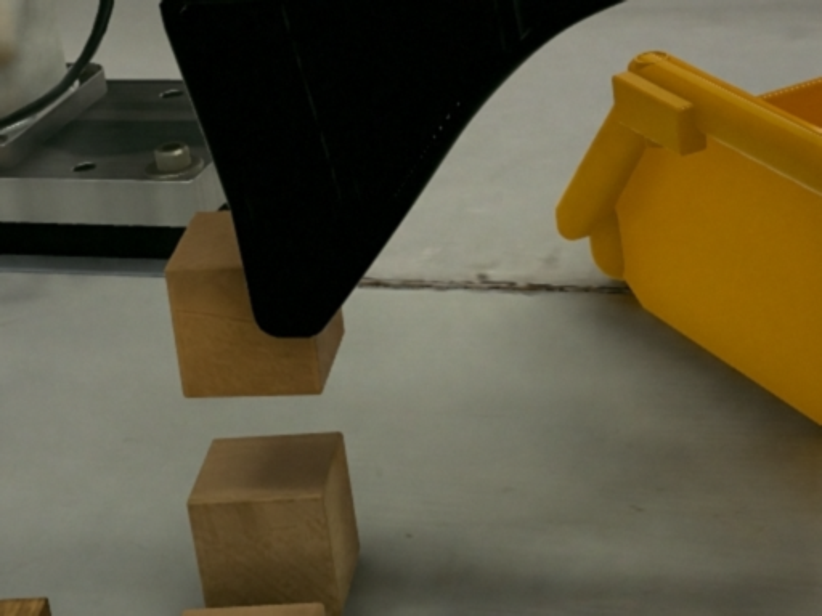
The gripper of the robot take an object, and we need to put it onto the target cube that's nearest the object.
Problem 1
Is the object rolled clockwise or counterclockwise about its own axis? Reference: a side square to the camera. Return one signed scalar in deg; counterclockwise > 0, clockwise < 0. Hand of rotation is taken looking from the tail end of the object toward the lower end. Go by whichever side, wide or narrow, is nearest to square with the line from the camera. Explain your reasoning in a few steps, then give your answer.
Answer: Across its lower end, its midline runs from (197, 367) to (334, 364)
Square to the camera, that would run from (196, 375) to (335, 356)
So it's rolled about 14° clockwise
Answer: -14
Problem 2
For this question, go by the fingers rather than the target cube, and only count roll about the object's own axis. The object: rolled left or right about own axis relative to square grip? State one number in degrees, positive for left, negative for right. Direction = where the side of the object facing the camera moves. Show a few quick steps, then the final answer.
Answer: Across its lower end, its midline runs from (197, 367) to (334, 364)
Square in the fingers, that would run from (198, 366) to (333, 366)
So it's rolled about 3° right
Answer: -3
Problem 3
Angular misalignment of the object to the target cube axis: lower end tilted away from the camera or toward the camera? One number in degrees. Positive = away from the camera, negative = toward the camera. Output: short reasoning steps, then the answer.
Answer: Lower end at (265, 366)
10 mm back along its center line: (260, 323)
If it were straight, that would be at (258, 323)
The difference has a component of 0.5 px toward the camera
At about 1.88 px/mm, that's 0.5 / 1.88 = 0.3 mm
Its tail end leans asin(0.3 / 10) = 2° that way, so its lower end points away from the camera
Answer: 2
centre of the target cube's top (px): (265, 465)
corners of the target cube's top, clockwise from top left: (211, 437), (344, 429), (323, 494), (184, 502)
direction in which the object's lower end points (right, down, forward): [0.10, 0.90, 0.42]
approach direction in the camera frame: [0.12, 0.91, 0.40]
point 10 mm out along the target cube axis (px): (258, 423)
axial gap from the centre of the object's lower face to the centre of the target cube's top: 23.2 mm
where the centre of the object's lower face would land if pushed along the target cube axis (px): (281, 462)
